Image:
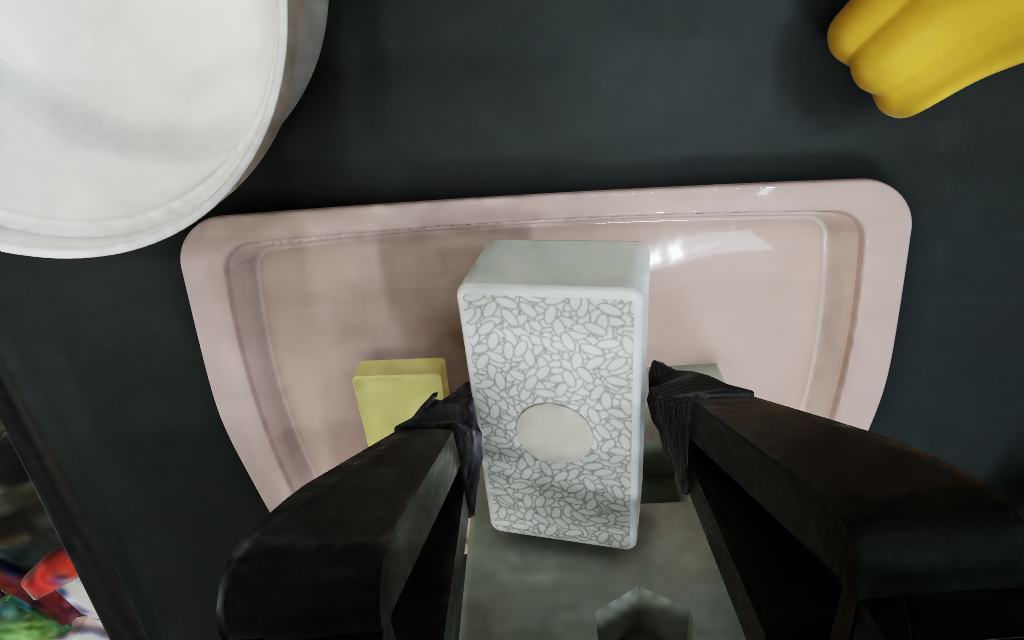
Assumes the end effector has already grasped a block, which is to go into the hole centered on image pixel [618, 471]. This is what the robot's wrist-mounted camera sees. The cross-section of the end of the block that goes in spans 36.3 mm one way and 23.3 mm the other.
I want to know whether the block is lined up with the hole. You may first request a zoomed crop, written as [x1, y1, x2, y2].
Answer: [360, 110, 890, 640]
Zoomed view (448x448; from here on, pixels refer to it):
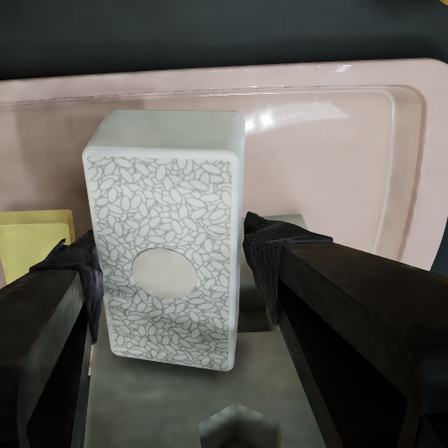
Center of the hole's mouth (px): (218, 305)
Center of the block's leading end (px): (177, 335)
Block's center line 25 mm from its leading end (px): (173, 274)
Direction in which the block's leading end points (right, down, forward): [0.09, 0.85, 0.51]
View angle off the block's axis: 42°
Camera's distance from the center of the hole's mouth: 18.2 cm
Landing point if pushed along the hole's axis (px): (177, 341)
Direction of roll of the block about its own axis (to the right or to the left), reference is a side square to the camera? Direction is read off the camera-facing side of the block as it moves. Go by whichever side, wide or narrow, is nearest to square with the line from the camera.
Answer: Left
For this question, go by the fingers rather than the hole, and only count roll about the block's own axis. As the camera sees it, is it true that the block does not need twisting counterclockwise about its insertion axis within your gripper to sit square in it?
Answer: No
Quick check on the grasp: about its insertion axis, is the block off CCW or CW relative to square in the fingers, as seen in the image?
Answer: CW
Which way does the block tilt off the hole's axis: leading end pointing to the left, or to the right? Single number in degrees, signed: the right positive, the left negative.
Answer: 0
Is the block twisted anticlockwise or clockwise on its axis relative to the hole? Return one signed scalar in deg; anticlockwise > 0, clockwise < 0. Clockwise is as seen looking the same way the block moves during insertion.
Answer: -13
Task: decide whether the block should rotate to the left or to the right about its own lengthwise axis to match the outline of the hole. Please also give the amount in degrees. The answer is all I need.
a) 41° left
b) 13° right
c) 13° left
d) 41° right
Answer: b
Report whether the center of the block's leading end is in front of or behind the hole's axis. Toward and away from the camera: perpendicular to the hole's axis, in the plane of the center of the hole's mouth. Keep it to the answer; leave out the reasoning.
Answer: In front
